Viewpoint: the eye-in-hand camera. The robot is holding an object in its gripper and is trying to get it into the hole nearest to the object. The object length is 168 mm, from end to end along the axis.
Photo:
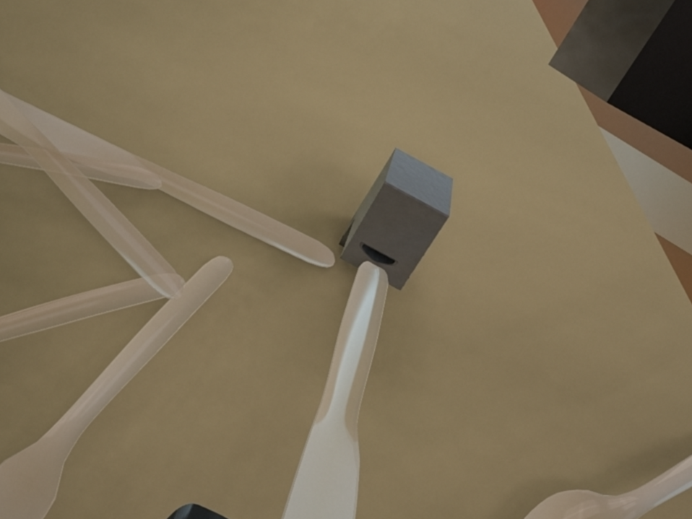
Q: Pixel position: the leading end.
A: [375, 265]
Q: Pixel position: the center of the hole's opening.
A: [376, 256]
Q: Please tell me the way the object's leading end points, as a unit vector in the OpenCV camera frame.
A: [0.17, -0.39, 0.91]
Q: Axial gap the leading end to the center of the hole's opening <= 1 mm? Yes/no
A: Yes
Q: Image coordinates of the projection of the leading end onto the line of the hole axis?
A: [376, 257]
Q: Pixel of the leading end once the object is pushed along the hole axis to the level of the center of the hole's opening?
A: [375, 264]
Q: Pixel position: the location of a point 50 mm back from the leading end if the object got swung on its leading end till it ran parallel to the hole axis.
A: [353, 343]
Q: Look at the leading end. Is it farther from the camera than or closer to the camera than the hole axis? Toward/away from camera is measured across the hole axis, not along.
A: Farther
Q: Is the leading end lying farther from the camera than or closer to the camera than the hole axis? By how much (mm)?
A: Farther, 3.5 mm
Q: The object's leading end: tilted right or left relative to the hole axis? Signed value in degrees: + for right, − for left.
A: -0.8
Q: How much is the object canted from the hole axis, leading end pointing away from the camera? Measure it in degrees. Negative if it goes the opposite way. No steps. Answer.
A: 2.3
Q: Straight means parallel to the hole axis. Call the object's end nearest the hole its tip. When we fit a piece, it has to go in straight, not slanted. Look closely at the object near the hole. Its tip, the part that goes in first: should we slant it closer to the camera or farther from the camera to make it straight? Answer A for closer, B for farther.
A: A
